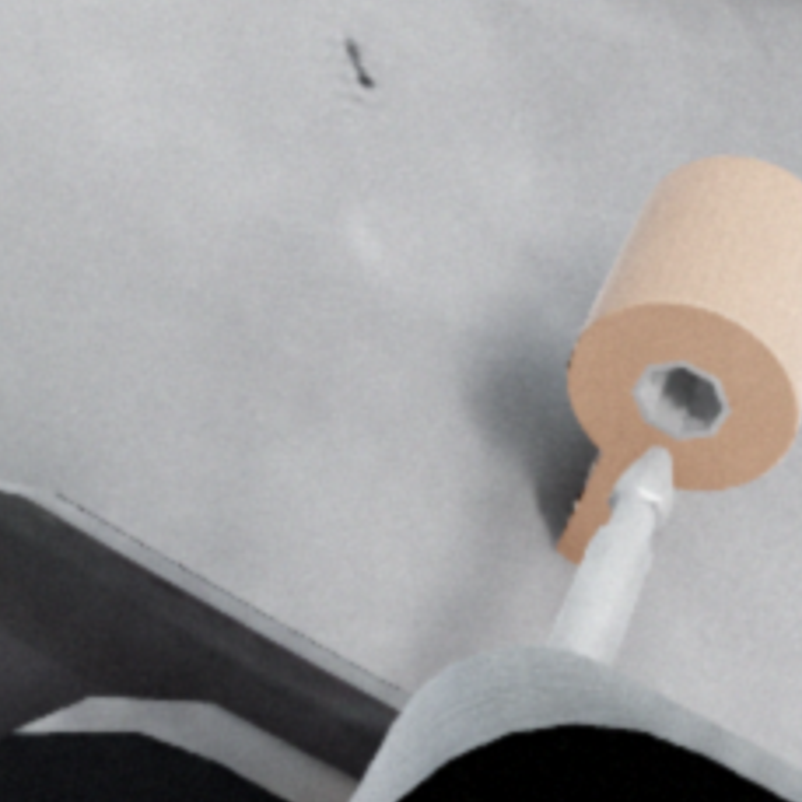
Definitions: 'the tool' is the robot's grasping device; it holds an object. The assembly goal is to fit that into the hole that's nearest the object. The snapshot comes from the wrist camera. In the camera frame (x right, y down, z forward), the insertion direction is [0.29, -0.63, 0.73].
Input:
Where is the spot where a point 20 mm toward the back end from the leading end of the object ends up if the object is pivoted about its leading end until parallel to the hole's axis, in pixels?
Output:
[617, 563]
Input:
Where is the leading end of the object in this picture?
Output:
[659, 453]
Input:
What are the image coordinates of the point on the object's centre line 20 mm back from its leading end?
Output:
[616, 562]
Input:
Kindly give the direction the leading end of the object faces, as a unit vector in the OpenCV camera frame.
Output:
[0.30, -0.62, 0.72]
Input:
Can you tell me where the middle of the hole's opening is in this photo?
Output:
[681, 401]
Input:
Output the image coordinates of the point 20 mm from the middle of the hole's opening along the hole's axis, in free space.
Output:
[643, 499]
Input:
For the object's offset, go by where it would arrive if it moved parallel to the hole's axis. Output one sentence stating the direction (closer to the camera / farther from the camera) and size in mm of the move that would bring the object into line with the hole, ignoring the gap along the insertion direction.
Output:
Move it 2 mm farther from the camera.
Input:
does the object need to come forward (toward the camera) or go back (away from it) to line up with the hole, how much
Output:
back, 2 mm
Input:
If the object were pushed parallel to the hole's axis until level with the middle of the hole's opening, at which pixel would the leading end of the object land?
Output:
[685, 387]
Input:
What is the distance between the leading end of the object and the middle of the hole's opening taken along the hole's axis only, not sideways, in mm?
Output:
14
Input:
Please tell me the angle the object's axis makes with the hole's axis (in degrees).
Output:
1
